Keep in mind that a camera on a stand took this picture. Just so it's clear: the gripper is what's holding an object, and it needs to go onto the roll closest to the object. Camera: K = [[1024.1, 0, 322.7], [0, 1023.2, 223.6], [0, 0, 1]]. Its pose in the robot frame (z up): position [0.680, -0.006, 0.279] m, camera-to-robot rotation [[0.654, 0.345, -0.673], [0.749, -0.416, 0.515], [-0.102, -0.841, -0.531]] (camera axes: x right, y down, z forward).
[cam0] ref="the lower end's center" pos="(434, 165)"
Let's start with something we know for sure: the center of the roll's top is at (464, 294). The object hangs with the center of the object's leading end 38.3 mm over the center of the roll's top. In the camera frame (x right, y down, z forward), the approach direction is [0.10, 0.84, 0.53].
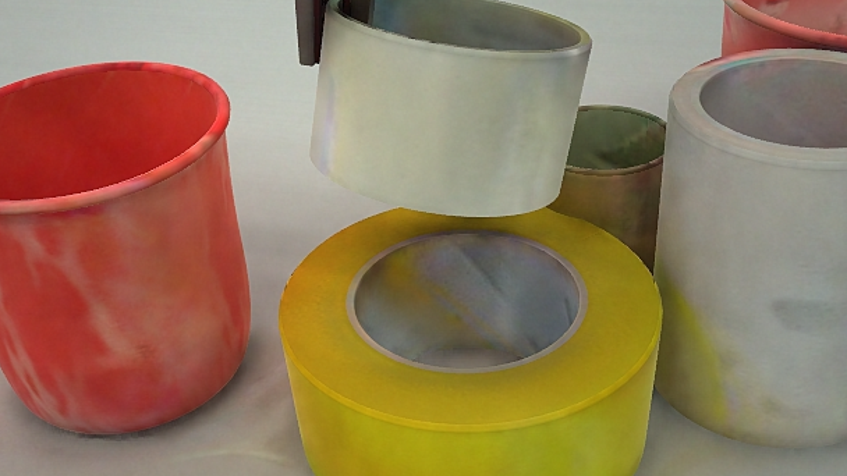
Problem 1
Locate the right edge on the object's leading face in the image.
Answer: (559, 183)
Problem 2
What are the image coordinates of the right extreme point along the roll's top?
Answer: (659, 287)
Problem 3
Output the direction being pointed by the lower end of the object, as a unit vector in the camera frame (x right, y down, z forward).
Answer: [-0.11, 0.91, 0.40]
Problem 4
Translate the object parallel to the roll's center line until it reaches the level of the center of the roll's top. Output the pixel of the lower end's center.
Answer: (438, 253)
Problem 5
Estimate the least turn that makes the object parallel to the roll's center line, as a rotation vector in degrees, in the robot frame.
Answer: [15, -2, 0]
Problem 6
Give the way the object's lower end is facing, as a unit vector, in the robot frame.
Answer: [-0.03, -0.26, -0.97]
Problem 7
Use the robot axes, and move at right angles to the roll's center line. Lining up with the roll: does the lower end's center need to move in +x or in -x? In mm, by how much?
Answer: 25.2 mm +x
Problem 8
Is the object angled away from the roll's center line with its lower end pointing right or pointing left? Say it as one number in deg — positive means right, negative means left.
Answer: -11
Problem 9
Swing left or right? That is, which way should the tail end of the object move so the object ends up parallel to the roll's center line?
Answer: Left
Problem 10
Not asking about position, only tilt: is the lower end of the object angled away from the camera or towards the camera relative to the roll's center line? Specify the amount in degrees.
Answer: 10 degrees towards
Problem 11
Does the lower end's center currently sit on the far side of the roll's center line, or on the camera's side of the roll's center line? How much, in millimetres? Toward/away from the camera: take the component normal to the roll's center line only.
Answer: 26.9 mm to the far side
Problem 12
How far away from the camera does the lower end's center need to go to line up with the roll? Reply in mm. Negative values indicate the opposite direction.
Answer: -26.9
